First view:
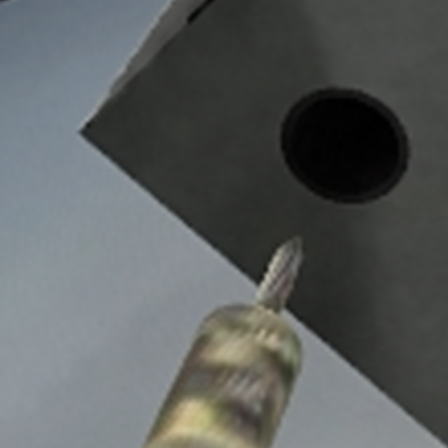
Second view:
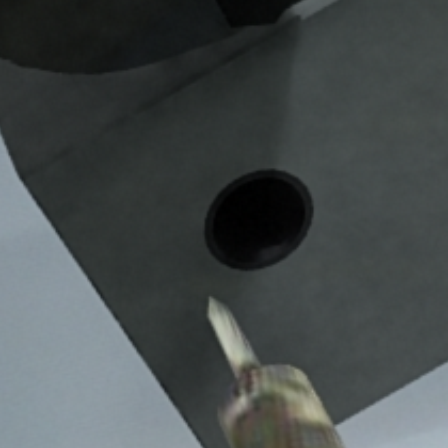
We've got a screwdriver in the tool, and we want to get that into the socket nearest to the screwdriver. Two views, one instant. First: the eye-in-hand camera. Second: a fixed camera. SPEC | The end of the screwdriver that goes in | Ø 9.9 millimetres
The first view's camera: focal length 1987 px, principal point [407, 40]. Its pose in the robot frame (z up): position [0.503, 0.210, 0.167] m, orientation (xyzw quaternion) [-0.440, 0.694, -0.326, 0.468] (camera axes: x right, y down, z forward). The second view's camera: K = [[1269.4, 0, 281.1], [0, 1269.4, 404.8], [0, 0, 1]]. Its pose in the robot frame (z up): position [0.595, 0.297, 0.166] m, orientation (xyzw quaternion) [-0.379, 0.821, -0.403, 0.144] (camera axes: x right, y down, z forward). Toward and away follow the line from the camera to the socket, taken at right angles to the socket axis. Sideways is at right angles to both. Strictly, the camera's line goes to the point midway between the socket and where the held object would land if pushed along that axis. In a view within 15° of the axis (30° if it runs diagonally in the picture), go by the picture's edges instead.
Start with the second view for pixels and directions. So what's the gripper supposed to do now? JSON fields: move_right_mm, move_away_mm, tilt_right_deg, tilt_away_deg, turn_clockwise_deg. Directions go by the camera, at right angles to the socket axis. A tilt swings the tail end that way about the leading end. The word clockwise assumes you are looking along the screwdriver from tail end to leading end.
{"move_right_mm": 9.0, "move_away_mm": -2.4, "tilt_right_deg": 1, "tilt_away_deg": -1, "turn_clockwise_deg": 0}
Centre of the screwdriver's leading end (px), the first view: [298, 236]
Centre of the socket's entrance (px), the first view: [344, 146]
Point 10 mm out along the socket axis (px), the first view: [322, 197]
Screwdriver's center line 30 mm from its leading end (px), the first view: [216, 425]
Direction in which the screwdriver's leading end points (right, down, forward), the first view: [0.18, -0.46, 0.87]
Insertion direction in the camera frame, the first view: [0.18, -0.43, 0.88]
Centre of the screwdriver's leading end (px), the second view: [210, 296]
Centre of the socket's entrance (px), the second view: [259, 221]
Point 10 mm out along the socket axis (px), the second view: [290, 269]
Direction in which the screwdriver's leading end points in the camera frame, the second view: [-0.33, -0.63, 0.70]
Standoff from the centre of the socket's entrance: 4 mm
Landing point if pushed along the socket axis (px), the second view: [199, 277]
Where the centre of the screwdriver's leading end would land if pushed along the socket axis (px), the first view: [306, 216]
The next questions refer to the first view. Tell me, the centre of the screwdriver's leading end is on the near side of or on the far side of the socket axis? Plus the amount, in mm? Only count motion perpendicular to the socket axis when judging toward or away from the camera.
Far side, 9 mm
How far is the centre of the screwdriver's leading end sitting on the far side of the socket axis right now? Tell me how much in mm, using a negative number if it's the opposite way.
9
